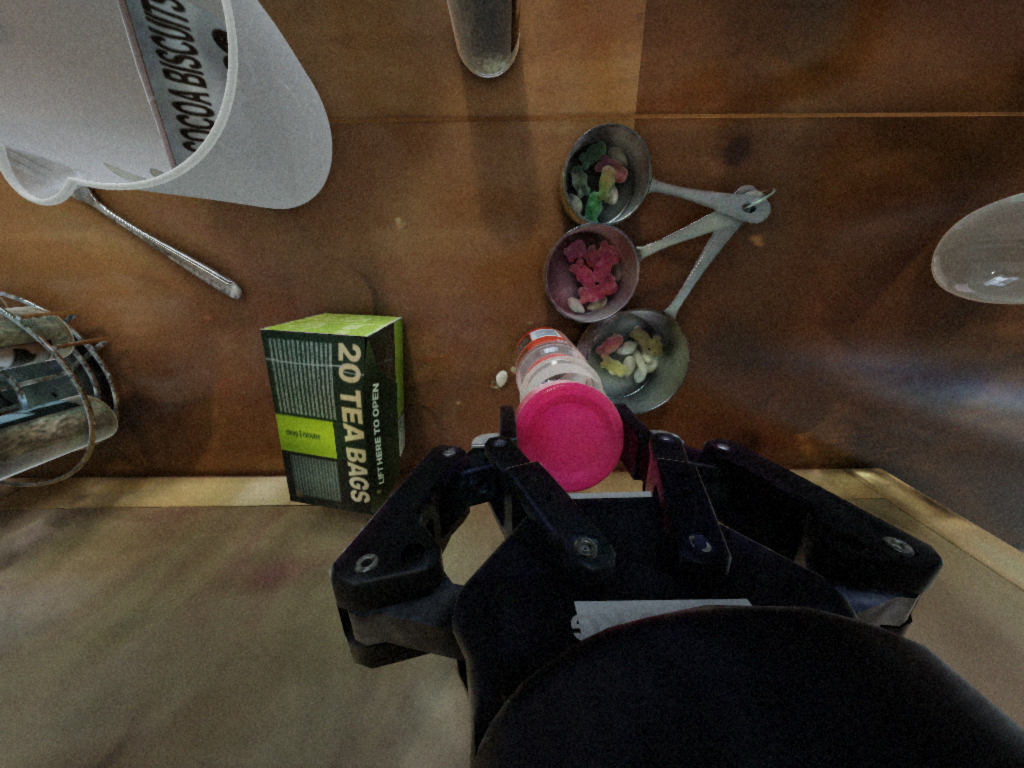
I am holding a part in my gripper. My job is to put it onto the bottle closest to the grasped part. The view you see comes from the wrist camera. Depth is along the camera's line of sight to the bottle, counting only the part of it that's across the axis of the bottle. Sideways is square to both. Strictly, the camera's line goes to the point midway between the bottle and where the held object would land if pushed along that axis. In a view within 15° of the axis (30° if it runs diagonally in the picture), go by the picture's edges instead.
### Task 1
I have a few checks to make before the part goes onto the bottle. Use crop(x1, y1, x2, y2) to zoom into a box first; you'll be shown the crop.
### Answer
crop(490, 340, 660, 510)
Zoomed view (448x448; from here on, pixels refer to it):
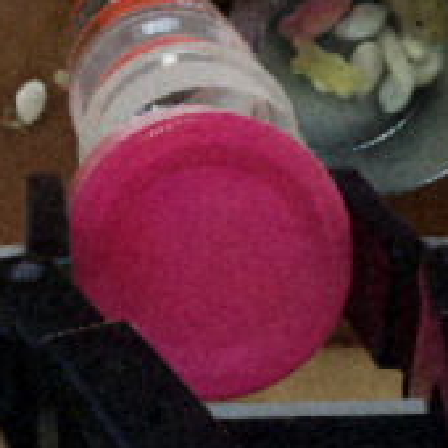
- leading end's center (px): (190, 238)
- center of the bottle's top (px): (190, 156)
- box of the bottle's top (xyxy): [85, 54, 296, 249]
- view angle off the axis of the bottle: 24 degrees
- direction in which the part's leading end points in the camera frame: [-0.02, -0.05, 1.00]
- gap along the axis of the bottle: 29.5 mm
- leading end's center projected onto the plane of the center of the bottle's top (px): (170, 178)
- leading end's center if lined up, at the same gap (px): (214, 212)

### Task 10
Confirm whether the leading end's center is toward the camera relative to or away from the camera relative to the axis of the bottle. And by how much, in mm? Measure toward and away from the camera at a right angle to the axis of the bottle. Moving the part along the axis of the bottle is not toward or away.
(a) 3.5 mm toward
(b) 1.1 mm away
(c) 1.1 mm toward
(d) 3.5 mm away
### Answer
d

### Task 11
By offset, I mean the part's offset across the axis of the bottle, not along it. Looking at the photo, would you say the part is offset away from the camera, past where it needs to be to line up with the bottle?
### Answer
Yes

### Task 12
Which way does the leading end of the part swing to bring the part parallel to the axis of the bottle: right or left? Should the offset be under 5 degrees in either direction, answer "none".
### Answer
right

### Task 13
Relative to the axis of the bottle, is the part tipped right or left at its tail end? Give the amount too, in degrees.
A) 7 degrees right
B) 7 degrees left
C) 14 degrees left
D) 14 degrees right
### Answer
A

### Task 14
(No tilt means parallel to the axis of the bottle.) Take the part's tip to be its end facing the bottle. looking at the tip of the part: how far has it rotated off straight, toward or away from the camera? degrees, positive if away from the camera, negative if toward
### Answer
+15°

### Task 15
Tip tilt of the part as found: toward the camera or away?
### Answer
As found, the tip is tilted 15° away from the camera.
